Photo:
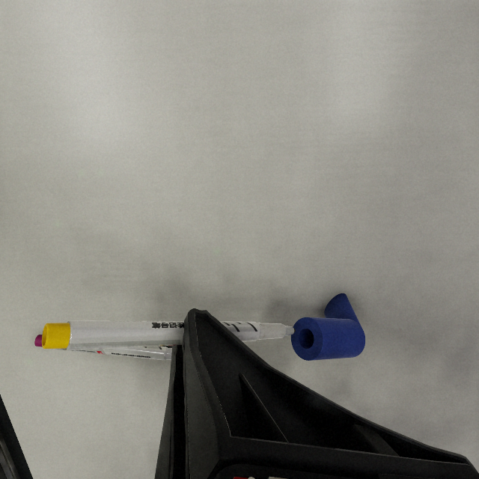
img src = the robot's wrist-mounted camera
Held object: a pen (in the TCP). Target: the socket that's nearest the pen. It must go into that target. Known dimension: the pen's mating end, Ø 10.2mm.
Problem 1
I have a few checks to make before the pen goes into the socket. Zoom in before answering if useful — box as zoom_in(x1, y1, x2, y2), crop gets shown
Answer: zoom_in(240, 270, 340, 370)
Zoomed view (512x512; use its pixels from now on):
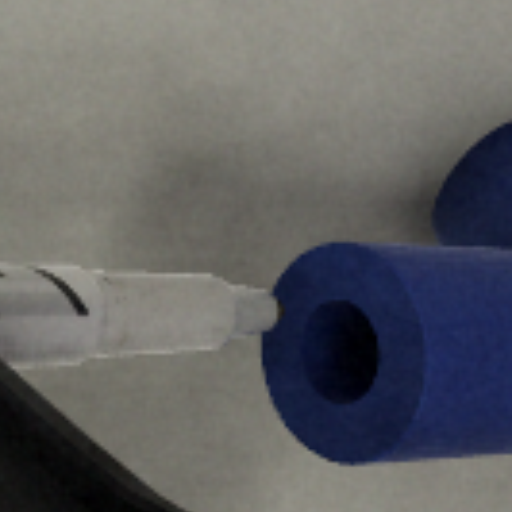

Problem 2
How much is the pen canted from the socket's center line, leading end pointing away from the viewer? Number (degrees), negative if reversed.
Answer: -0.5

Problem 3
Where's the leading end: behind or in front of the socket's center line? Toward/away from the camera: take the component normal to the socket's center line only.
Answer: Behind

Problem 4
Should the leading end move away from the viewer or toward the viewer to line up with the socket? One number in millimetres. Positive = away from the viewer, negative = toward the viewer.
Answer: -6.5
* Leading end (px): (279, 310)
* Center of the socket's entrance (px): (339, 351)
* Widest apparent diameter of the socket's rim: 105 px
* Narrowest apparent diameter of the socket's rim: 77 px
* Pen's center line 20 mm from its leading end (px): (153, 312)
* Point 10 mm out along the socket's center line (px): (279, 352)
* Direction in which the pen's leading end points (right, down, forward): [0.78, 0.15, 0.61]
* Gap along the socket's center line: 2.4 mm
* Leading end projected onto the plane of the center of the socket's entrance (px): (293, 310)
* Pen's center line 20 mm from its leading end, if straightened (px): (154, 308)
